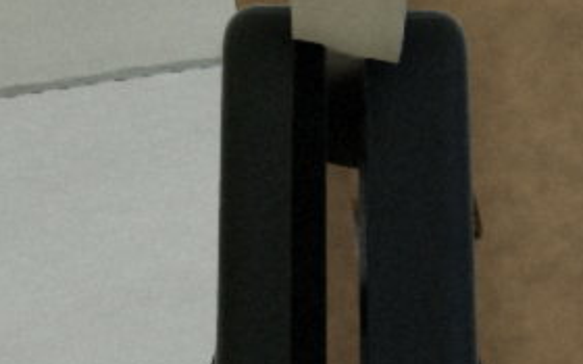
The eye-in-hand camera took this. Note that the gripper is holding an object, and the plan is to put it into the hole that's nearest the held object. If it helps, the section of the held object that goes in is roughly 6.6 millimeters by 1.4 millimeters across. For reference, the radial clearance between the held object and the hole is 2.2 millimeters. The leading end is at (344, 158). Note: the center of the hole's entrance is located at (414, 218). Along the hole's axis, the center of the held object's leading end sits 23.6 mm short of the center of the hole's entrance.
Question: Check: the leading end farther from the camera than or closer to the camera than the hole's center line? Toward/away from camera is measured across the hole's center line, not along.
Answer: Closer
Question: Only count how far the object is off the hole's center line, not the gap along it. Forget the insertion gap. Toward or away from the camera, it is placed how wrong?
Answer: Too much toward the camera
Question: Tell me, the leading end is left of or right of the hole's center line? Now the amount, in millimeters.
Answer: Left, 4.1 mm
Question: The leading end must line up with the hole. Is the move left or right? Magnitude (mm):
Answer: Right, 4.1 mm
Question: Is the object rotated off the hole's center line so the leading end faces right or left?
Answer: Left
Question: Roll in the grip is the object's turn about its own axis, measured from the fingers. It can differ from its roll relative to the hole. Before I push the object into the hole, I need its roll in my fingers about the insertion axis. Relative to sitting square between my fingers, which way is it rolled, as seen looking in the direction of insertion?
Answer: Clockwise
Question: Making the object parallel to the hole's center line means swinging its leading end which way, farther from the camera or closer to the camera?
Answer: Closer
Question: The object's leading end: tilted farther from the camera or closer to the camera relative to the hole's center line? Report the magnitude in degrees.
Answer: Farther, 1.8 degrees
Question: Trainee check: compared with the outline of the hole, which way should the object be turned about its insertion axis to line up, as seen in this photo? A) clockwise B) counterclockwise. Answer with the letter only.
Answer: B
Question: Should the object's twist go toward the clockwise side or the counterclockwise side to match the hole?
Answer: counterclockwise
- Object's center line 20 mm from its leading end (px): (347, 48)
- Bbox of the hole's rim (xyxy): [345, 175, 484, 262]
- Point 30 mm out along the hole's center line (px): (385, 85)
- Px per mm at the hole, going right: 11.8
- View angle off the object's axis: 19.6 degrees
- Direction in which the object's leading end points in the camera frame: [0.03, 0.32, 0.95]
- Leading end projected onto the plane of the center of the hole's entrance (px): (373, 253)
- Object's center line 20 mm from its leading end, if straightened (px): (310, 48)
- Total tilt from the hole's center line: 6.5 degrees
